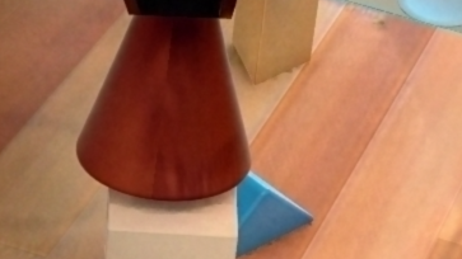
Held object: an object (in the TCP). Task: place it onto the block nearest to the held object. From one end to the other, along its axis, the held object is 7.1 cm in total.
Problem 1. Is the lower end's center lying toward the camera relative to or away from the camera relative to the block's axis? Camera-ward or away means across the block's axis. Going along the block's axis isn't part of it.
Away
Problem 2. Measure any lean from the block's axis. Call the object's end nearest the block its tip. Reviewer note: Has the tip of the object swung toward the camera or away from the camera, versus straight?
The tip has swung 6° toward the camera.
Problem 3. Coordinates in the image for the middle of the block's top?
(173, 193)
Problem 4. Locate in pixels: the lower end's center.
(163, 158)
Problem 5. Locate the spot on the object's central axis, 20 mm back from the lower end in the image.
(170, 80)
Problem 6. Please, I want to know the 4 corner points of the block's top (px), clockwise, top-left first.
(109, 151), (236, 160), (239, 236), (106, 228)
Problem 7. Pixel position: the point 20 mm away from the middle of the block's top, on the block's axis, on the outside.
(180, 119)
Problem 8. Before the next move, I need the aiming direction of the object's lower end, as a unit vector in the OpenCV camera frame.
[-0.13, 0.86, 0.50]
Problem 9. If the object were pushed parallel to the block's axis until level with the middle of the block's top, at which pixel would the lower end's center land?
(163, 167)
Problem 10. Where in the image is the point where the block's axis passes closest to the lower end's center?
(174, 184)
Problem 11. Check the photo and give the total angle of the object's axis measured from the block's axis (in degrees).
6 degrees
